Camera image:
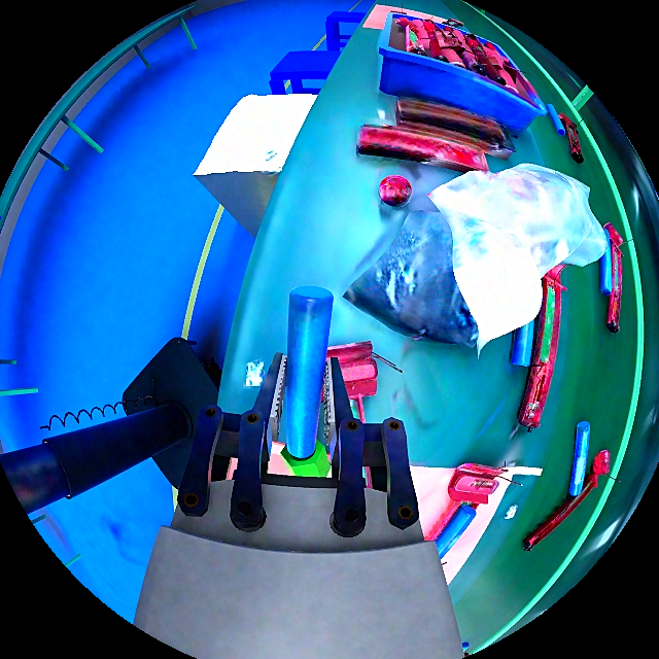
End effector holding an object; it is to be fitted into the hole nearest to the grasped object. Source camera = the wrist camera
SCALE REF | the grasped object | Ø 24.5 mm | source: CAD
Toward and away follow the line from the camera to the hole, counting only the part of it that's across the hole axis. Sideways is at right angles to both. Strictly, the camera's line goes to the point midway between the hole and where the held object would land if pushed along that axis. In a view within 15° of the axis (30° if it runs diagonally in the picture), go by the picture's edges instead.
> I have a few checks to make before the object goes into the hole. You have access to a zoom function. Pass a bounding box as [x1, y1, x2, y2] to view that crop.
[220, 360, 330, 470]
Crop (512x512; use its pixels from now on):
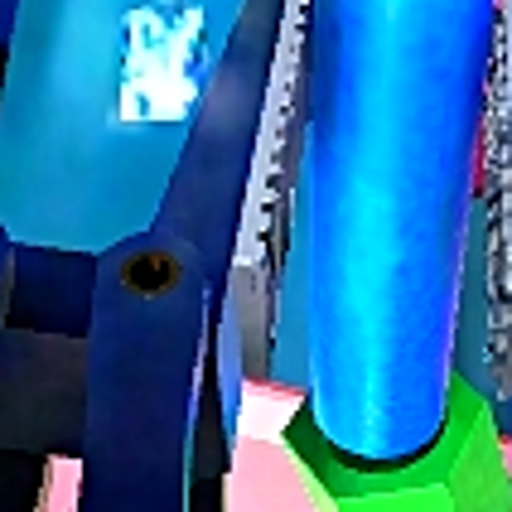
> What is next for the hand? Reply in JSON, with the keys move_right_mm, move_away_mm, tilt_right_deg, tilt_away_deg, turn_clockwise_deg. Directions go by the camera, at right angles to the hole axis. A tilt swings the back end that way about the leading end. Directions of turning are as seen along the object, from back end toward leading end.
{"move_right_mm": 0.2, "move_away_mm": 0.3, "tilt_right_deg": -13, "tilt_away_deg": 6, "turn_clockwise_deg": 0}
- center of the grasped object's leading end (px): [378, 409]
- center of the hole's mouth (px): [382, 419]
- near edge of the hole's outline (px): [401, 469]
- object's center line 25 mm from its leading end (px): [382, 330]
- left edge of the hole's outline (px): [319, 439]
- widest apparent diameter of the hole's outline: 133 px
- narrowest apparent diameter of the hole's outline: 103 px
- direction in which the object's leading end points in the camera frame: [-0.11, 0.88, 0.46]
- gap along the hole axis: 3.7 mm
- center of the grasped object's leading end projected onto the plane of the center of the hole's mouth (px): [382, 420]
